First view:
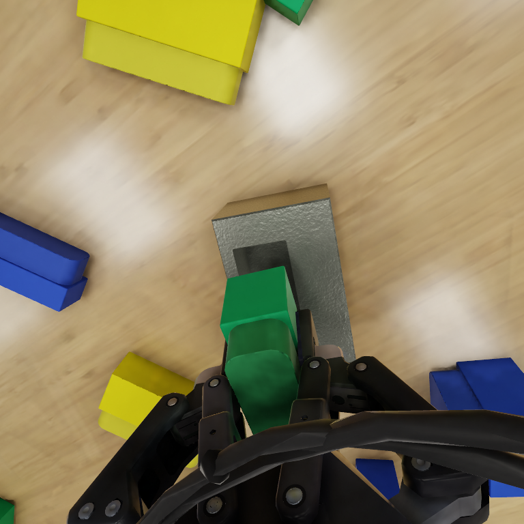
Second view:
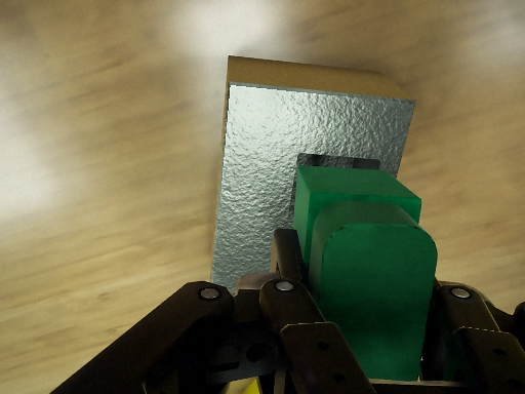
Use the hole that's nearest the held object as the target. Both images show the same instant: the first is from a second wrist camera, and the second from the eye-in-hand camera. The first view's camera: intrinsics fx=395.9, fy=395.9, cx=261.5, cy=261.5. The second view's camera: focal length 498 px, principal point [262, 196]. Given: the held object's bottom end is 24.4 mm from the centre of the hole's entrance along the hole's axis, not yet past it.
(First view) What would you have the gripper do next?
Tilt the held object's rear end 8° left and 9° towards the camera, pivoting on its leading end. Twist it 3° clockwise, as seen from its rear end. Shift the held object 3.4 mm left and 2.9 mm towards the camera. Then slide it straight in.

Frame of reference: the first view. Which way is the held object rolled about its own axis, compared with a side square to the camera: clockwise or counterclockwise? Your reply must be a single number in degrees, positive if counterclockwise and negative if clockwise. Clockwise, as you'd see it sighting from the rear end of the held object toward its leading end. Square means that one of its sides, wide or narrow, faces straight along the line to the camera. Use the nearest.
14

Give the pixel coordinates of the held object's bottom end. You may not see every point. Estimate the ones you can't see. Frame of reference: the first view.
[270, 318]

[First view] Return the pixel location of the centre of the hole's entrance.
[269, 293]

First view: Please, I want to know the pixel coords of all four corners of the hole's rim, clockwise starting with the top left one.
[232, 249], [285, 239], [305, 336], [255, 342]

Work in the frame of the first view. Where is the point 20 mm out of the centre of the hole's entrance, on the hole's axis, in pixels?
[266, 308]

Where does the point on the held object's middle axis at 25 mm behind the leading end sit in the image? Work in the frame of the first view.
[271, 349]

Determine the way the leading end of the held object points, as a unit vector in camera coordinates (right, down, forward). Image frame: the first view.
[0.01, -0.51, 0.86]

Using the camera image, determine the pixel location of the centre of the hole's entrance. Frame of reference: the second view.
[325, 229]

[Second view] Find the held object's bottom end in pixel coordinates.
[333, 252]

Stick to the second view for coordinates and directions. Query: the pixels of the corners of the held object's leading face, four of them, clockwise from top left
[297, 165], [387, 170], [366, 332], [284, 328]

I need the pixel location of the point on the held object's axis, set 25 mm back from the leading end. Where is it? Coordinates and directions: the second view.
[346, 281]

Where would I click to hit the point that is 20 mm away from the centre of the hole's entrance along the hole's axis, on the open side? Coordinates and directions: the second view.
[334, 255]

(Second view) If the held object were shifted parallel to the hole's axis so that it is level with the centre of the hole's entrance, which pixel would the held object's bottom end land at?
[322, 220]

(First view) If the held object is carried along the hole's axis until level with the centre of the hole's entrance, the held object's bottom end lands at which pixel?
[274, 299]

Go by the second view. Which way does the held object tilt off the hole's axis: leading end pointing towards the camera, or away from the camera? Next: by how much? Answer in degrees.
12° away

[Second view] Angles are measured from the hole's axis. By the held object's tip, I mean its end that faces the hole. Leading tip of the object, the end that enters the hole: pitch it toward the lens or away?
Toward the lens
